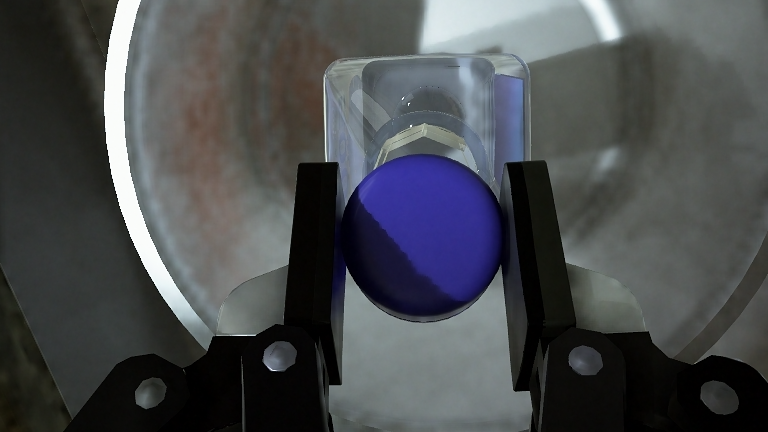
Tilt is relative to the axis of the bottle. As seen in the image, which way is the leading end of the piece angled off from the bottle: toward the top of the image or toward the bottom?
bottom

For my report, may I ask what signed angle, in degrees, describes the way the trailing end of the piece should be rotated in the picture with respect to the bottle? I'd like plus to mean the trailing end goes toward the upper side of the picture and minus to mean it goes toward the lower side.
-23°

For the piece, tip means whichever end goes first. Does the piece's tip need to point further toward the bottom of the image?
No

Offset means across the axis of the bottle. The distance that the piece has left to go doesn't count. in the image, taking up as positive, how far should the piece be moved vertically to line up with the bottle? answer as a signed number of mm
+10.9 mm

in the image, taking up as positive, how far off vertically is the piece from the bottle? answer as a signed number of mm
-10.9 mm
